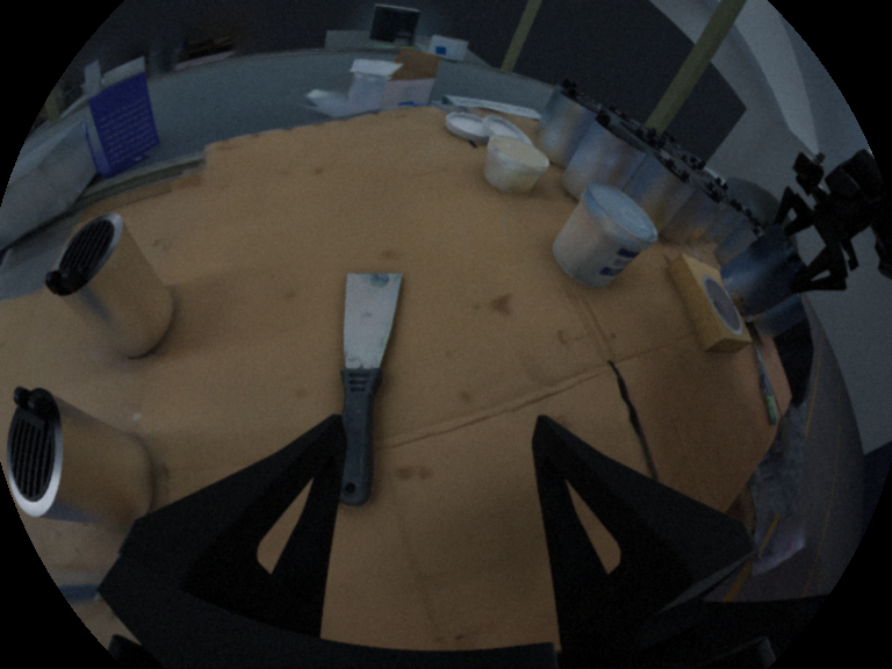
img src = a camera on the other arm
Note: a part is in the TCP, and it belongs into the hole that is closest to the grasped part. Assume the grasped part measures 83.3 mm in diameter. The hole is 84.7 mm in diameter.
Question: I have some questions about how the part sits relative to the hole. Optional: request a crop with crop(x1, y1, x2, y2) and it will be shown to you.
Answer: crop(670, 210, 840, 380)
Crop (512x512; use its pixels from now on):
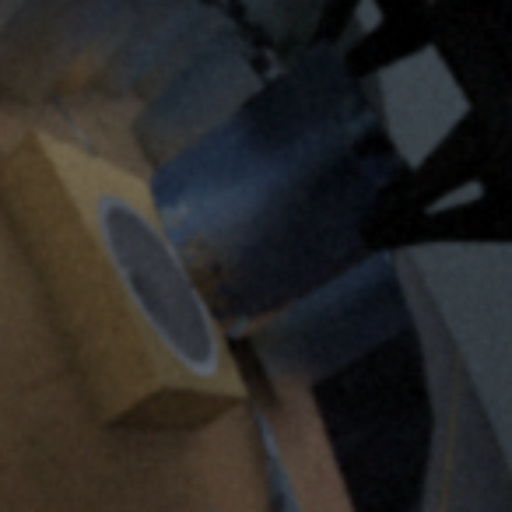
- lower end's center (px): (199, 253)
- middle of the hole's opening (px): (161, 282)
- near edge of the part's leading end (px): (181, 268)
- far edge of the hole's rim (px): (179, 267)
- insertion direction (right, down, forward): [-0.25, 0.49, 0.83]
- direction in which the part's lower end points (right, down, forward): [-0.30, 0.42, 0.86]
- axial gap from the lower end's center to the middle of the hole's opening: 26 mm
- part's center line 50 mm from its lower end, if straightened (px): (276, 188)
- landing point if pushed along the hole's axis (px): (159, 285)
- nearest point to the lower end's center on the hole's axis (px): (200, 250)
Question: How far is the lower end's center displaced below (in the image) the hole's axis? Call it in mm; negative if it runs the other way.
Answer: 1
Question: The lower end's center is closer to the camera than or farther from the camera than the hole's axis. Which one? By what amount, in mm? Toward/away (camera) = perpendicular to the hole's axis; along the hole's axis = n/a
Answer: Can't tell exactly from this view: somewhere between 10 mm closer and 14 mm farther. I'd look again from closer, or from another side.
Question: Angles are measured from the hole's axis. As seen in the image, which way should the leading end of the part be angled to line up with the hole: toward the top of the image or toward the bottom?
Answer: bottom
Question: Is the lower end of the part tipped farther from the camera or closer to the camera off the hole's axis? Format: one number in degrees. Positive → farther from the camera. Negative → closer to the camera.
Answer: -1
